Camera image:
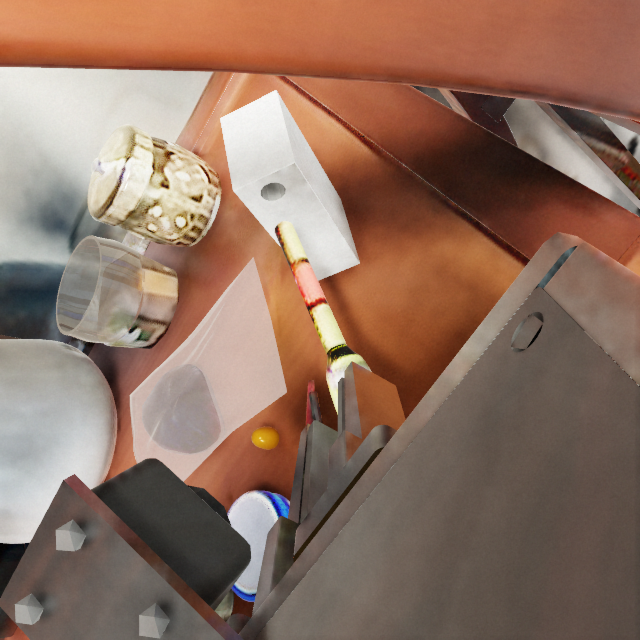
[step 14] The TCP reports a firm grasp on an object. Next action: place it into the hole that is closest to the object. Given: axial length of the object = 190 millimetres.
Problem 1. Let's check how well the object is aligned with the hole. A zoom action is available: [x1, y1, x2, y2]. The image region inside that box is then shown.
[200, 150, 370, 320]
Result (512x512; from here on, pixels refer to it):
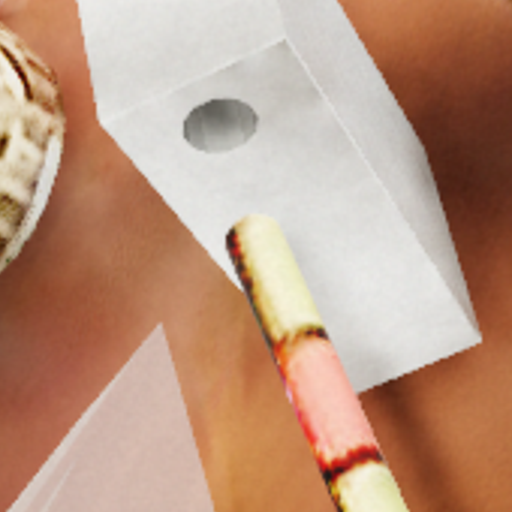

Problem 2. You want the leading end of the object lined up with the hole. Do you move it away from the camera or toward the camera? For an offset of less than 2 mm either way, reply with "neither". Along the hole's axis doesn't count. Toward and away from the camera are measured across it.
Toward

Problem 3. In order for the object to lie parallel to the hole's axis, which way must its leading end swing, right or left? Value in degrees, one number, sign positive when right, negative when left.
8

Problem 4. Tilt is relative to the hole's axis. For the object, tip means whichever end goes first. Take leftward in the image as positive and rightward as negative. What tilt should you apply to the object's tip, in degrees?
-8°
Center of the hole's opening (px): (220, 126)
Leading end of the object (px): (248, 227)
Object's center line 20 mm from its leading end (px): (303, 353)
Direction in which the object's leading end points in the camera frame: [-0.35, -0.80, 0.48]
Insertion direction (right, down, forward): [-0.21, -0.84, 0.50]
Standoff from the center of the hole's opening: 13.8 mm
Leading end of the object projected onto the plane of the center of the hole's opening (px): (229, 143)
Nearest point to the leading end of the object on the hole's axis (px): (239, 210)
